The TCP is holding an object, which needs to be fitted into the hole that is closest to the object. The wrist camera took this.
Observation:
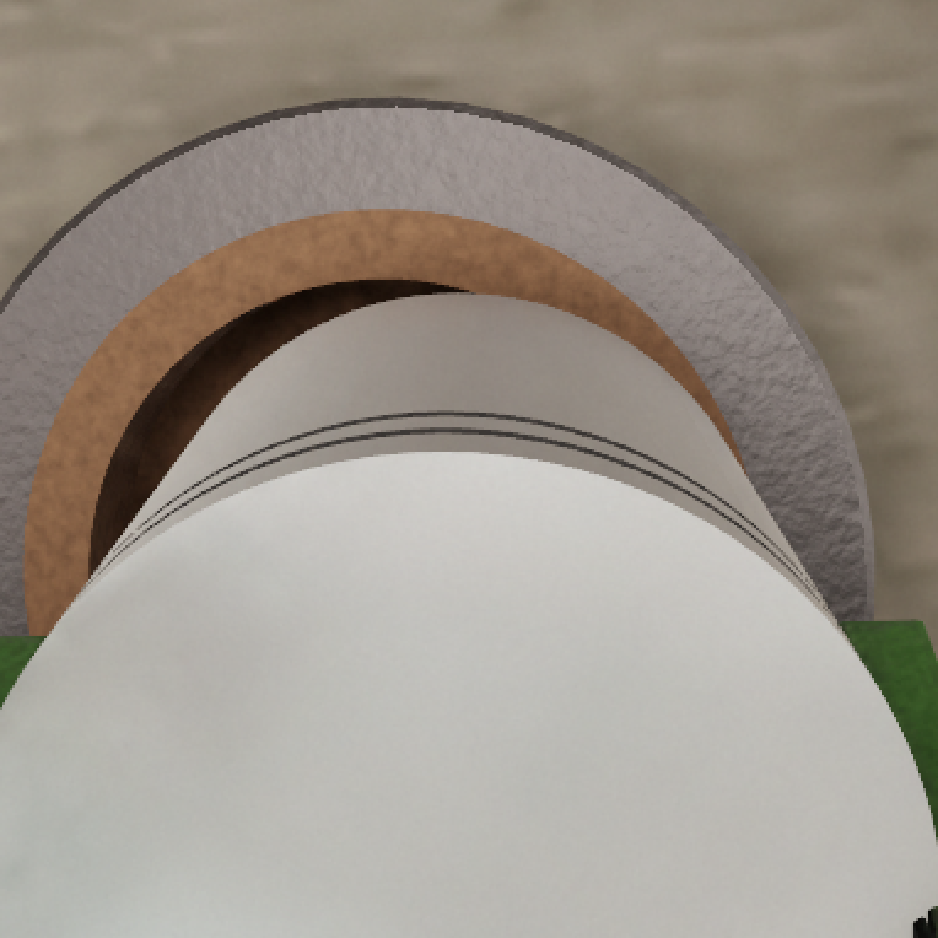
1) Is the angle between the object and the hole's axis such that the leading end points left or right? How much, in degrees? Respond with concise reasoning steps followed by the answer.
Leading end at [458, 596]
50 mm back along its center line: [451, 787]
If it were straight, that would be at [412, 743]
The difference has a component of 39.2 px right
At about 11.93 px/mm, that's 39.2 / 11.93 = 3.3 mm
Its rear end leans asin(3.3 / 50) = 4° that way, so its leading end points left
Final answer: 4° left
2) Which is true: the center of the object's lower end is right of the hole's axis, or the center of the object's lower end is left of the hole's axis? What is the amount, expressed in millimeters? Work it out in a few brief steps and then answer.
Leading end at [458, 596], hole at [386, 582]
Gap along the axis ≈ 3.5 mm
Pushed straight in, it lands at [460, 588]
Its miss has a component of 74.3 px right
Scale that way ≈ 8.66 px/mm
Offset = 74.3 / 8.66 = 8.6 mm
Final answer: 8.6 mm right
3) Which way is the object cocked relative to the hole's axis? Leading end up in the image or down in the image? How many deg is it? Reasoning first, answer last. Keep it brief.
Leading end at [458, 596]
50 mm back along its center line: [451, 787]
If it were straight, that would be at [412, 743]
The difference has a component of 43.2 px down in the image
At about 11.62 px/mm, that's 43.2 / 11.62 = 3.7 mm
Its rear end leans asin(3.7 / 50) = 4° that way, so its leading end points up in the image
Final answer: 4° up
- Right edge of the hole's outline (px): [693, 589]
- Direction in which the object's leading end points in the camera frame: [0.02, -0.18, 0.98]
